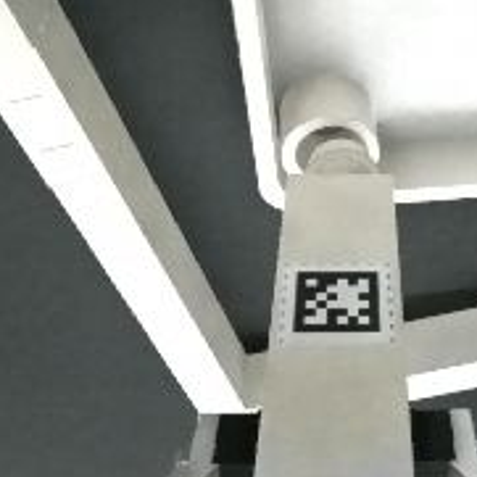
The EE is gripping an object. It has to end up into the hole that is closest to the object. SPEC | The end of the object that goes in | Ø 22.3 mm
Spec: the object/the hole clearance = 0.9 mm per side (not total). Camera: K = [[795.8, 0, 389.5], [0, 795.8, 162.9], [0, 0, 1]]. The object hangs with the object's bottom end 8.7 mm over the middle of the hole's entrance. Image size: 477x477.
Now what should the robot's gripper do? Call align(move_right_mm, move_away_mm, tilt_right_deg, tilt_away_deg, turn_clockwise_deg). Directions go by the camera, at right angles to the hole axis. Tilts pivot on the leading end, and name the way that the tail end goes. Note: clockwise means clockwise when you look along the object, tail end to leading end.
align(-2.7, 3.7, 4, 5, 0)
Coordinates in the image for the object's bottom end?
[340, 163]
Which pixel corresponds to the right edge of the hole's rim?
[368, 151]
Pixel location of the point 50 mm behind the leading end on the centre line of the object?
[338, 270]
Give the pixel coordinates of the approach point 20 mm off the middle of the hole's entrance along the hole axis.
[335, 196]
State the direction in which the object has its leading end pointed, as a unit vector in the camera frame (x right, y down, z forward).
[-0.04, -0.58, 0.81]
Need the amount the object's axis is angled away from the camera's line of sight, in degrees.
36 degrees
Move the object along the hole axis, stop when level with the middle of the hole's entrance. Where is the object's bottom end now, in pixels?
[339, 145]
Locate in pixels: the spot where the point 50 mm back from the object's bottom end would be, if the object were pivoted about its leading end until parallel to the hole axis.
[353, 281]
